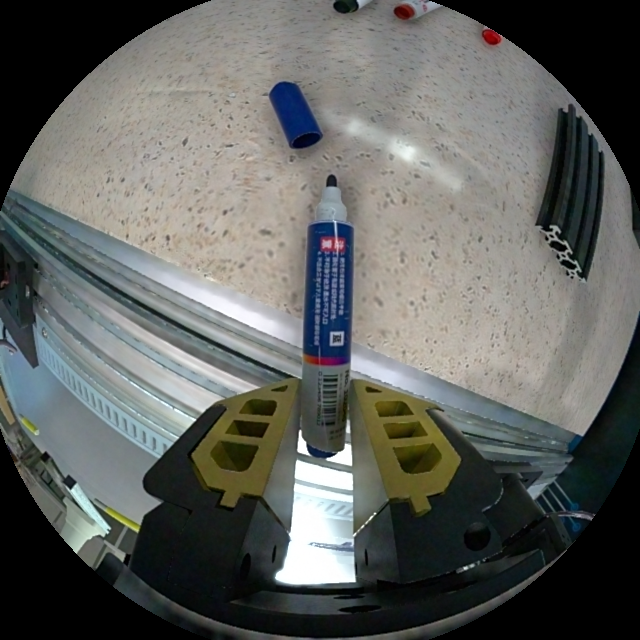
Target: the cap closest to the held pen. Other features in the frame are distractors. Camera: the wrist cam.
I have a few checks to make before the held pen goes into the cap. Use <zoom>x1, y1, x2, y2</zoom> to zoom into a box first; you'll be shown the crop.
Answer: <zoom>220, 90, 370, 240</zoom>
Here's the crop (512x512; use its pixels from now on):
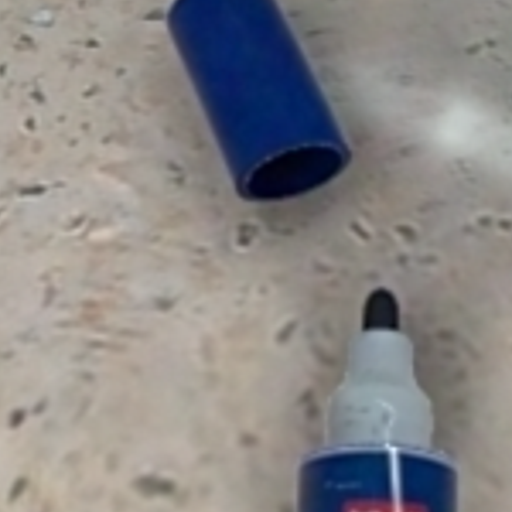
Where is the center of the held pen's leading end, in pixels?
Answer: (381, 288)
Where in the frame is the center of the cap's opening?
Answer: (294, 172)
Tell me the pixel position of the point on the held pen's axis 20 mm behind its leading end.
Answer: (378, 435)
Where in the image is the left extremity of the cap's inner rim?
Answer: (248, 191)
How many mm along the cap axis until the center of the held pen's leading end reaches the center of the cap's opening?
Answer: 20 mm
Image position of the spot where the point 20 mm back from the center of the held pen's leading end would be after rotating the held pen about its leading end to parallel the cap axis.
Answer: (438, 435)
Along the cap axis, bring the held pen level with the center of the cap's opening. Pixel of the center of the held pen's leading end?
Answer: (327, 162)
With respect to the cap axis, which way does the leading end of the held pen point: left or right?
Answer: right
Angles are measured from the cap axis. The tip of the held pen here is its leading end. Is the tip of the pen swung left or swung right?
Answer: It's swung right.
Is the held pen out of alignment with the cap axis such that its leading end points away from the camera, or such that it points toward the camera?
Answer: away
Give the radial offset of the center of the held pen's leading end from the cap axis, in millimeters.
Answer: 4 mm
